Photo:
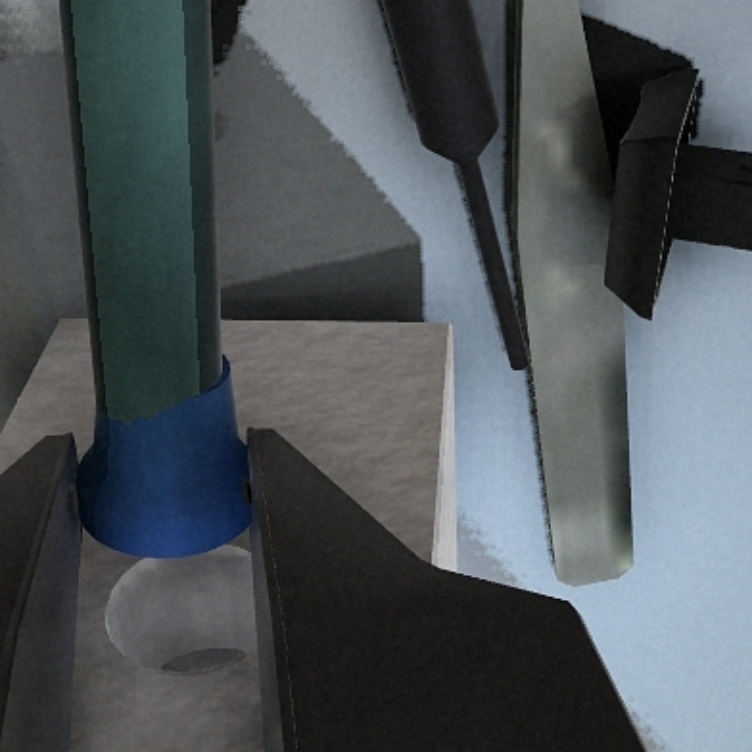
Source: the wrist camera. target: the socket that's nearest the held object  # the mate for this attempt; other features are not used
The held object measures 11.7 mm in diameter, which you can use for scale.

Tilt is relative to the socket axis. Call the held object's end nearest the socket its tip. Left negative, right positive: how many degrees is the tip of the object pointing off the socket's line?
-5°
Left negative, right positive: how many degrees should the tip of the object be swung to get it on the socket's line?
5°
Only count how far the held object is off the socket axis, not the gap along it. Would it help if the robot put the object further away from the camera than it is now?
Yes
